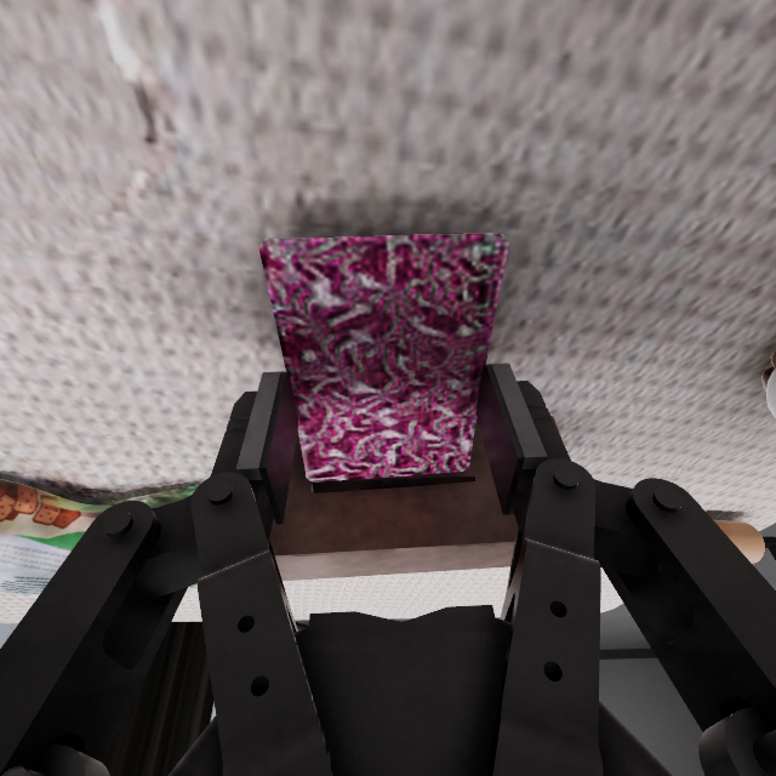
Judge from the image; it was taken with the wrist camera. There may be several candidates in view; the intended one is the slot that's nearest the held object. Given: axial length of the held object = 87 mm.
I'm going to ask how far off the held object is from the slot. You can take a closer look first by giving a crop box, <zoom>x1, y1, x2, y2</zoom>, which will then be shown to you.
<zoom>140, 270, 540, 670</zoom>
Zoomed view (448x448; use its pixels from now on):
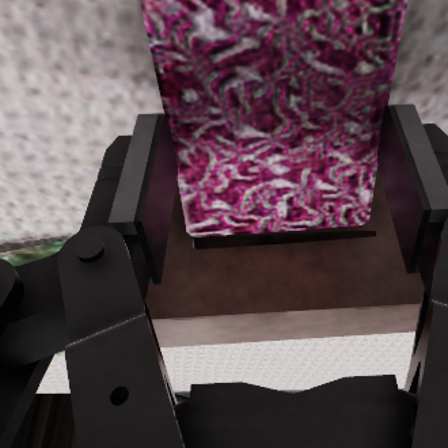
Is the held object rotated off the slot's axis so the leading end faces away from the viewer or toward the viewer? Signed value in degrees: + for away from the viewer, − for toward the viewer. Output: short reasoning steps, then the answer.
If it were straight, the held object would be seen about 29° from end-on
It's seen about 38° from end-on
Its tail end leans 38 - 29 = 9° away from the viewer, so its leading end points toward the viewer
Answer: -9
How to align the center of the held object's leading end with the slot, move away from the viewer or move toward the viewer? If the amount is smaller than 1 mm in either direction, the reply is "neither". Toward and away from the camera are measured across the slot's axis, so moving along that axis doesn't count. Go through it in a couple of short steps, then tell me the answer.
Leading end at (279,230), slot at (285,239)
Gap along the axis ≈ 5.8 mm
Pushed straight in, it lands at (278,239)
Its miss has a component of 0.6 px toward the viewer
Scale that way ≈ 2.79 px/mm
Offset = 0.6 / 2.79 = 0.2 mm
Answer: neither
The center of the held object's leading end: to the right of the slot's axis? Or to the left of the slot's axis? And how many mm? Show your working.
Leading end at (279,230), slot at (285,239)
Gap along the axis ≈ 5.8 mm
Pushed straight in, it lands at (278,239)
Its miss has a component of 7.0 px to the left
Scale that way ≈ 3.09 px/mm
Offset = 7.0 / 3.09 = 2.3 mm
Answer: 2.3 mm left
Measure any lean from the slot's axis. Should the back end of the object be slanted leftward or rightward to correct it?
It should be slanted rightward.
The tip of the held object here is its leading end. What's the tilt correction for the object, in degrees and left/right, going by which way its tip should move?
3° left
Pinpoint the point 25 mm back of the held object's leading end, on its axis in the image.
(278,175)
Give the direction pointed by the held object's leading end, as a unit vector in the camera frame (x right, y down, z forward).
[0.01, 0.75, 0.66]
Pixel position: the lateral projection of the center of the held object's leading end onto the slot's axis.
(286,230)
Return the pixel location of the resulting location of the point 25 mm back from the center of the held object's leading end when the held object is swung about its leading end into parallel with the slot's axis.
(281,186)
